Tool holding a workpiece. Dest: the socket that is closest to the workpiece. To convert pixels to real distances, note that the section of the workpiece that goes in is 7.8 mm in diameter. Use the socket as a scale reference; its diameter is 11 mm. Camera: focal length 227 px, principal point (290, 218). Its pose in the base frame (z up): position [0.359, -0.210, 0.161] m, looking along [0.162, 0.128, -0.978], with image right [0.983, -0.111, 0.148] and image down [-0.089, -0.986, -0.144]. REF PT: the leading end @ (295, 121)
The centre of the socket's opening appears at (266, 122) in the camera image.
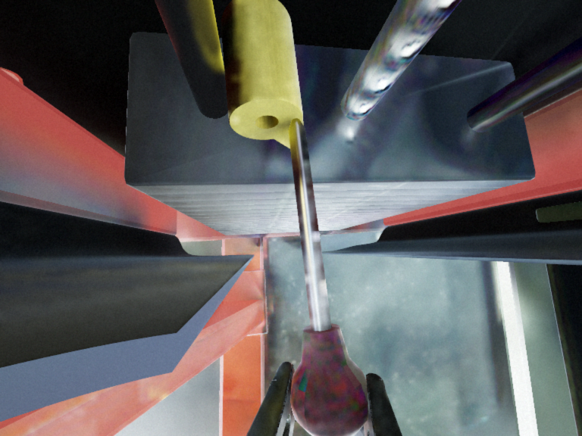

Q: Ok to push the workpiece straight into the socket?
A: No. Swing the workpiece's back end 5° to the far side, pivoting on its leading end. Shift the workpiece 13.4 mm left. Then push it straight in.

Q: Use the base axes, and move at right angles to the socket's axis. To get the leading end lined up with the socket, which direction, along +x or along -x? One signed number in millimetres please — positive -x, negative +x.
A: 13.2

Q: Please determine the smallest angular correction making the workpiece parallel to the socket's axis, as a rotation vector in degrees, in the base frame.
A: [5, 0, 1]

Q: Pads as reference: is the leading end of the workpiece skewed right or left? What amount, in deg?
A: Left, 9°

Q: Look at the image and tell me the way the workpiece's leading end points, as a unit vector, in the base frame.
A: [0.02, 1.00, -0.09]
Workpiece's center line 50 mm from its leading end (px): (308, 227)
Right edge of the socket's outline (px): (278, 121)
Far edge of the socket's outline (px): (268, 128)
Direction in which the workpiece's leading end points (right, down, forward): [-0.10, -0.97, 0.21]
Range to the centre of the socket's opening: 11.5 cm
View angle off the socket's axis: 59°
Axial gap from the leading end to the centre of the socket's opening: 1.2 mm
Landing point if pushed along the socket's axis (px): (295, 118)
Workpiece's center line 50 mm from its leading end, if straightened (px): (308, 228)
